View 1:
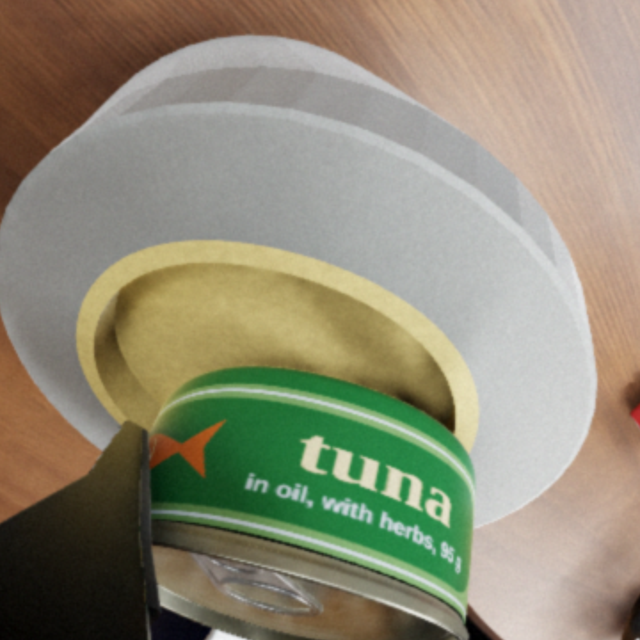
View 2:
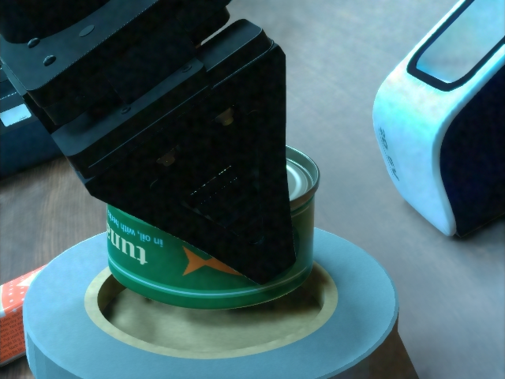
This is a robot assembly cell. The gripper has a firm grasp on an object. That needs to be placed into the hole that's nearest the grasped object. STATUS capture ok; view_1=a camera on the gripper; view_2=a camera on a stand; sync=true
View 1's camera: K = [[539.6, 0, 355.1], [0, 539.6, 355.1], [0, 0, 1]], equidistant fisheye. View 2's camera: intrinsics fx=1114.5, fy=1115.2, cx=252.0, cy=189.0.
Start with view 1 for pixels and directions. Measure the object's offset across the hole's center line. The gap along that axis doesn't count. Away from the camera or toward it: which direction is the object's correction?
Toward the camera.
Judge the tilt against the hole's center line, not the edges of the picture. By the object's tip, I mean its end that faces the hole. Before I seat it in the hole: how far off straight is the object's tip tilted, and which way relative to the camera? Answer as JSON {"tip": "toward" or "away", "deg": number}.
{"tip": "toward", "deg": 1.6}
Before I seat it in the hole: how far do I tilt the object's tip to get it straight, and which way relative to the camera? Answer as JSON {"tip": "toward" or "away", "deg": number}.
{"tip": "away", "deg": 1.6}
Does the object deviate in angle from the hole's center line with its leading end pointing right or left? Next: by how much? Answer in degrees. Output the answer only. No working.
Right, 0.5°
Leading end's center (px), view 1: (313, 465)
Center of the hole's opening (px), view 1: (264, 413)
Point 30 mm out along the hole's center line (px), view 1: (219, 546)
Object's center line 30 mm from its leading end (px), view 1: (280, 591)
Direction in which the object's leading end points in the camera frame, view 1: [0.19, -0.74, 0.64]
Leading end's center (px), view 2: (211, 263)
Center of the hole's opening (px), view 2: (211, 291)
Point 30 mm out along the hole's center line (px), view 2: (210, 213)
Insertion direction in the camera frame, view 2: [0.00, 0.91, 0.41]
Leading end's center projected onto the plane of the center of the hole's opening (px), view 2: (211, 266)
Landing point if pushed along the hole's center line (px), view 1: (314, 461)
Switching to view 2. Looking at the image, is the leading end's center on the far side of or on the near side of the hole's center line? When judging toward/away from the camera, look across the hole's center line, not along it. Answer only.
Far side
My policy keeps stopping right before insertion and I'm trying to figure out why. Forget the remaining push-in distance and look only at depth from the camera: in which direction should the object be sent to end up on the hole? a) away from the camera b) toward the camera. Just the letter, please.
b
